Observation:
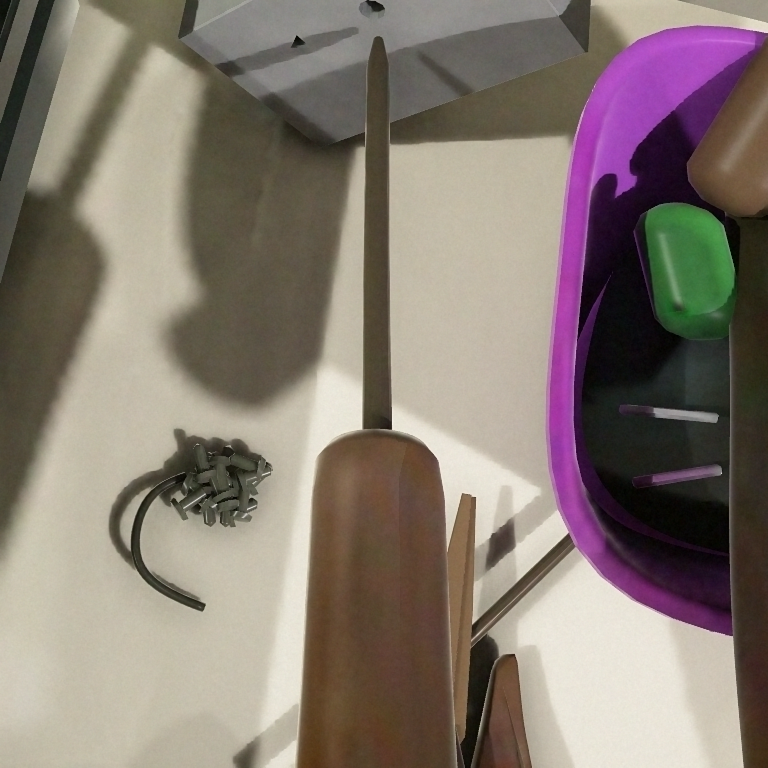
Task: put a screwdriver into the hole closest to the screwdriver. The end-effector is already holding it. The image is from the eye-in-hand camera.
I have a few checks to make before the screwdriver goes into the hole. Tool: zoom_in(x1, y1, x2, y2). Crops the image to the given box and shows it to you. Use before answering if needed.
zoom_in(290, 0, 490, 200)
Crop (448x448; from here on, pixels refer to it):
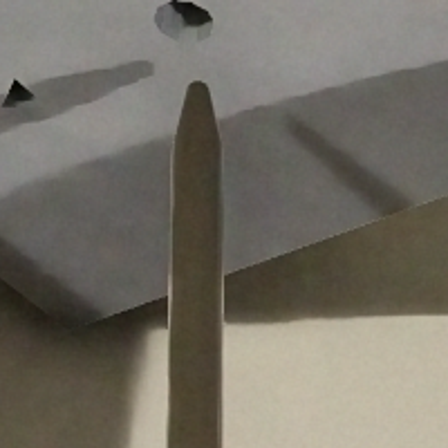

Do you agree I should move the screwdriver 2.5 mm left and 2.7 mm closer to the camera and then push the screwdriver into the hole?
No. Swing the screwdriver's back end 5° left and 11° farther from the camera, pivoting on its leading end. Then make that move, and slide it straight in.

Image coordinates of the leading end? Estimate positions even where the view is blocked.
(197, 89)

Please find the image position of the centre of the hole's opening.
(184, 22)

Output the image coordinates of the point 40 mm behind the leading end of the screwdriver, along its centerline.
(196, 375)

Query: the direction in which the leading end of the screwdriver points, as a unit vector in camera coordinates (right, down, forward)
[0.00, -0.88, 0.48]

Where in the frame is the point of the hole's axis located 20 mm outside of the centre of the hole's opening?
(161, 180)

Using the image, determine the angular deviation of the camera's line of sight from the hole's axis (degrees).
50°

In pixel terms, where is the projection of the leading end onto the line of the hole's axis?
(177, 68)

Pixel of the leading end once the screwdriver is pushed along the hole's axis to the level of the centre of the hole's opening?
(204, 43)
